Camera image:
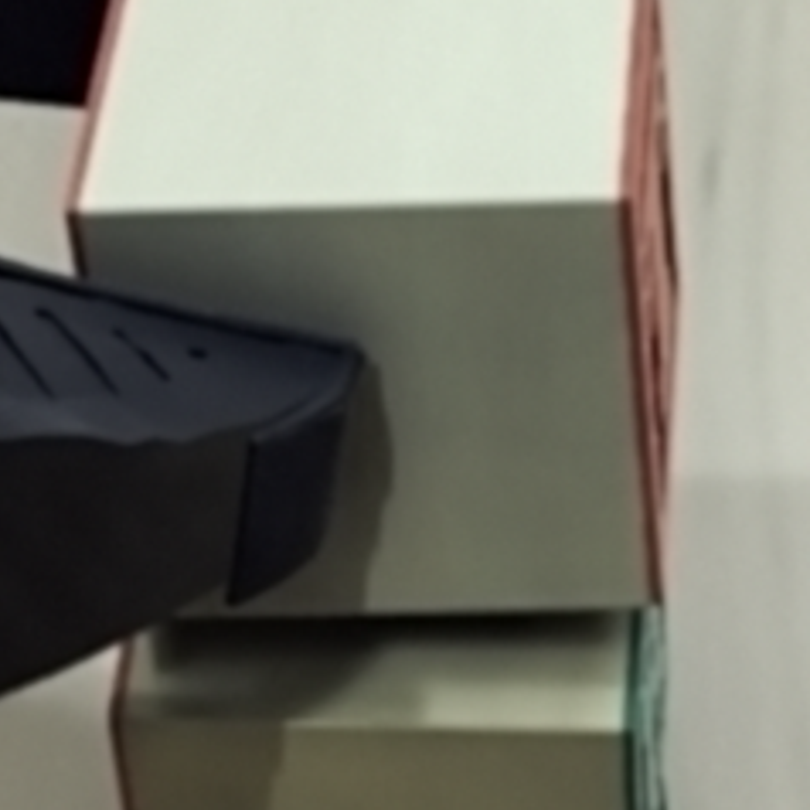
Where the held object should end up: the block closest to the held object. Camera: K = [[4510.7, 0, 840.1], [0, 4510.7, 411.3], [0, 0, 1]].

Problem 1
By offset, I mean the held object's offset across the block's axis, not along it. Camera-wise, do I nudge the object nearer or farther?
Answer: nearer
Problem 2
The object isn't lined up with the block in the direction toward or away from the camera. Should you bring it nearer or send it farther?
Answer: Nearer
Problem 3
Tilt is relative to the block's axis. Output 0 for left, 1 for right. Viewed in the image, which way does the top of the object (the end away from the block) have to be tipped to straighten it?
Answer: 1
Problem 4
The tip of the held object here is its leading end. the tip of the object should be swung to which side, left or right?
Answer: left
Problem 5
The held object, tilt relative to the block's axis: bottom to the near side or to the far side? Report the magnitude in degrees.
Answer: near side, 7°
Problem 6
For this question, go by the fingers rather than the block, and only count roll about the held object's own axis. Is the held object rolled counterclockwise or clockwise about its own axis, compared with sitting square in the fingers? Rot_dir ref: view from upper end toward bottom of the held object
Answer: clockwise
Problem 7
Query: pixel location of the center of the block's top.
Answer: [394, 534]
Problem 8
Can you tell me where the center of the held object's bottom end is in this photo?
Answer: [419, 450]
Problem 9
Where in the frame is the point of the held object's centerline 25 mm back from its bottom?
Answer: [378, 105]
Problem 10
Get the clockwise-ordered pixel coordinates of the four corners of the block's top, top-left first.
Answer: [168, 352], [663, 364], [638, 732], [102, 719]
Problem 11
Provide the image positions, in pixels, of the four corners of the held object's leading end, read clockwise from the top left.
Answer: [195, 303], [682, 293], [663, 610], [134, 620]
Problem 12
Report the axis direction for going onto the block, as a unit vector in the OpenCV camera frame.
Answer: [-0.01, 0.70, 0.72]
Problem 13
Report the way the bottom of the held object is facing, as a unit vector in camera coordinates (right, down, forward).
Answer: [0.03, 0.77, 0.63]
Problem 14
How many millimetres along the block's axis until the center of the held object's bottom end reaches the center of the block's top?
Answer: 3.1 mm
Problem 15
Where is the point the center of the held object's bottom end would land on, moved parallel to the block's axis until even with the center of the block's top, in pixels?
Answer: [422, 486]
